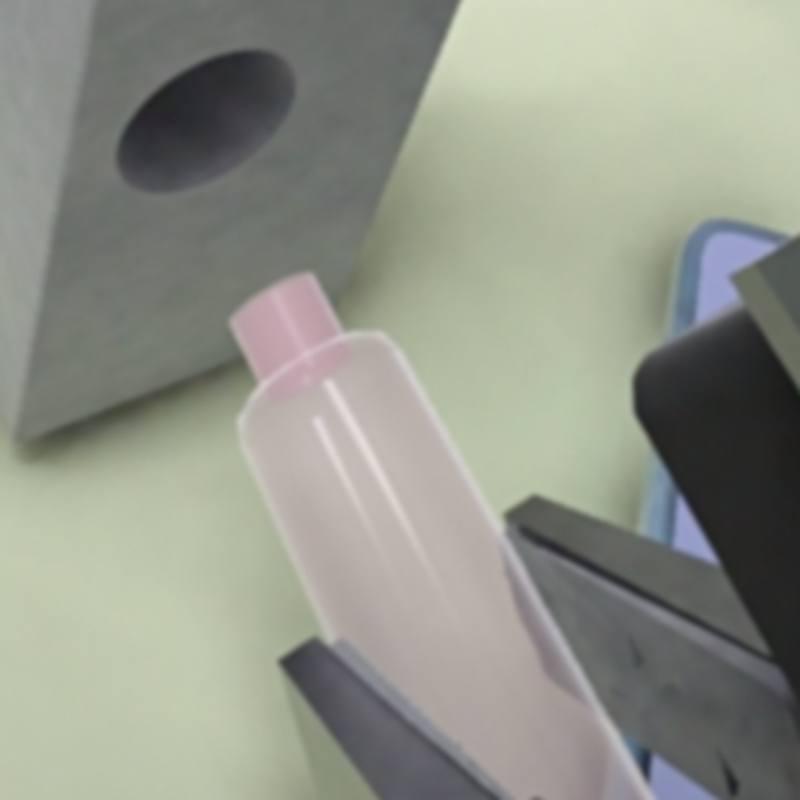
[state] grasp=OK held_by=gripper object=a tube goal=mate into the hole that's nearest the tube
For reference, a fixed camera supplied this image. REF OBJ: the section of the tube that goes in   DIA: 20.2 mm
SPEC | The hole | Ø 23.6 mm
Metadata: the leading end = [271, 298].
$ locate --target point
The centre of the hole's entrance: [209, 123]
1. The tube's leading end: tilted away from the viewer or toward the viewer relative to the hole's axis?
toward

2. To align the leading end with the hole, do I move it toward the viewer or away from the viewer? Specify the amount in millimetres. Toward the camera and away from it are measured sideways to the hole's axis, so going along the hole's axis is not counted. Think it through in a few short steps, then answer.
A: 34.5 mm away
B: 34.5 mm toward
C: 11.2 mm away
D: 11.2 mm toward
Leading end at [271, 298], hole at [209, 123]
Gap along the axis ≈ 17.3 mm
Pushed straight in, it lands at [206, 183]
Its miss has a component of 49.2 px away from the viewer
Scale that way ≈ 4.38 px/mm
Offset = 49.2 / 4.38 = 11.2 mm
Answer: D

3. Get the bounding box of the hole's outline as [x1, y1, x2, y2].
[116, 49, 296, 193]

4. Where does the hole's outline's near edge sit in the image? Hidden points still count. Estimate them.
[181, 72]

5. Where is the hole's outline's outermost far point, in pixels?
[234, 168]

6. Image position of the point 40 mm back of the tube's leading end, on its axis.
[462, 674]

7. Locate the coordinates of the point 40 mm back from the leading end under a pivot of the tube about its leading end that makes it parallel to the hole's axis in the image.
[473, 658]
